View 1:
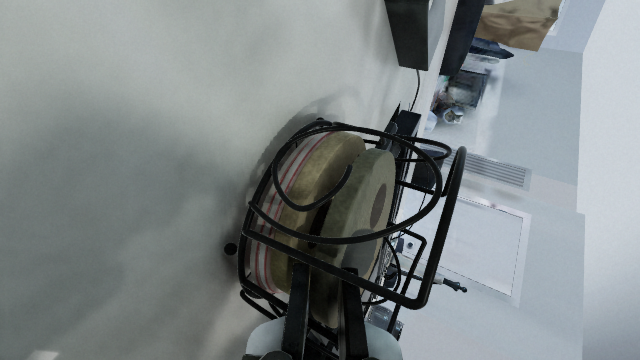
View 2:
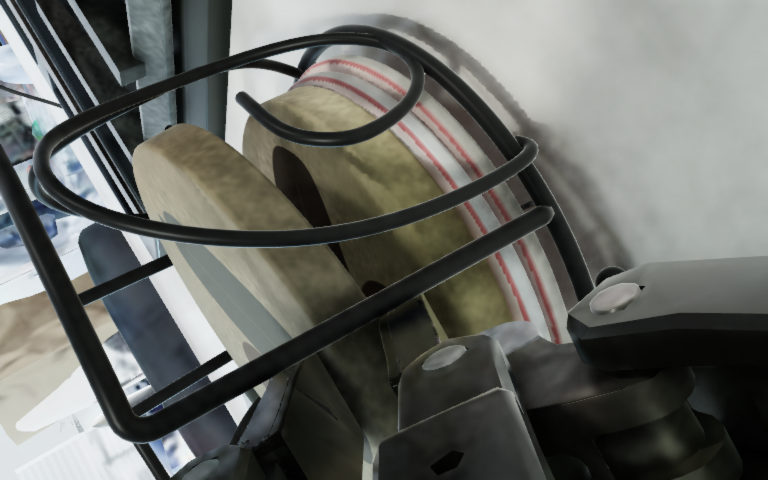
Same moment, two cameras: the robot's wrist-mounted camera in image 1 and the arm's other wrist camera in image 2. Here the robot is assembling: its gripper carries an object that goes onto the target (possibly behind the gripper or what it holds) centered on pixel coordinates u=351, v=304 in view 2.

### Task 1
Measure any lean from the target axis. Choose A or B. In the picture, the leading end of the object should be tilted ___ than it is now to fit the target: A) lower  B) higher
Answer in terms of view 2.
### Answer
A

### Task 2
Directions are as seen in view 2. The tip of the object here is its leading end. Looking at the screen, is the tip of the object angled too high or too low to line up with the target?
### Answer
Too high

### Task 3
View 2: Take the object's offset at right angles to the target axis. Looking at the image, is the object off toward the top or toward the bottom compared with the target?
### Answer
It's off toward the top of the image.

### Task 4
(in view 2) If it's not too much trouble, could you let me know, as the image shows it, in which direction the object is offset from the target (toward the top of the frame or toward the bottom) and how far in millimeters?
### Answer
Toward the top of the frame, 2.4 mm

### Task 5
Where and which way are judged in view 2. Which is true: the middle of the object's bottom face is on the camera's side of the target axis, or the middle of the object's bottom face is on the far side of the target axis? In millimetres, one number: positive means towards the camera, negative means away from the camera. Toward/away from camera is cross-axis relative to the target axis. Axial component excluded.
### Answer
+3.4

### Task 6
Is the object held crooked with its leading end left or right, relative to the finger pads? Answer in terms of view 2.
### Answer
right
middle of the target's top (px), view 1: [333, 216]
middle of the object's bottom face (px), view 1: [352, 232]
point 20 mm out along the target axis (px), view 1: [365, 229]
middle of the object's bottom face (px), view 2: [299, 323]
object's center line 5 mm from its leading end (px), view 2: [280, 336]
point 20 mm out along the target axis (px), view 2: [277, 348]
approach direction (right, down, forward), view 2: [0.80, -0.45, 0.39]
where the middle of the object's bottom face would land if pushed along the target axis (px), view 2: [350, 293]
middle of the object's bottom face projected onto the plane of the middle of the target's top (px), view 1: [331, 223]
